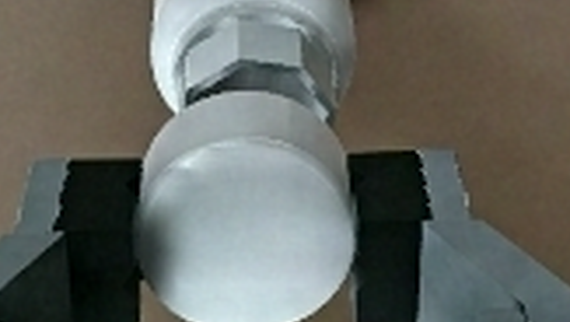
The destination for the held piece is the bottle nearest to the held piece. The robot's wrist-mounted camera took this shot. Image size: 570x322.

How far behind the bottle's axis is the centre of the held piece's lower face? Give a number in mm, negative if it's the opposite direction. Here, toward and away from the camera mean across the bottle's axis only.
2.0
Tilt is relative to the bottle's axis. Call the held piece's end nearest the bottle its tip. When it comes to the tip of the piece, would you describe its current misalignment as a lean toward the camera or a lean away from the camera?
Away
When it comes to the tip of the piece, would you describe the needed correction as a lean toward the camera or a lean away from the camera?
Toward
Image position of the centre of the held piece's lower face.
(245,183)
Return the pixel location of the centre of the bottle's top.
(256,126)
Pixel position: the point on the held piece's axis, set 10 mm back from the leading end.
(245,224)
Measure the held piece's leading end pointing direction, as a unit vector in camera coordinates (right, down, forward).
[-0.05, -0.29, 0.96]
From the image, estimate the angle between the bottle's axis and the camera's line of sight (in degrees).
37
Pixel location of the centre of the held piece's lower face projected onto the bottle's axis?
(258,171)
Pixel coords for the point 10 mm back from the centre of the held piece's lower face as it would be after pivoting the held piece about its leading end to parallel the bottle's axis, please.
(246,231)
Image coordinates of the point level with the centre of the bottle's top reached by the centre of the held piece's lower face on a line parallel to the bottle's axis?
(245,138)
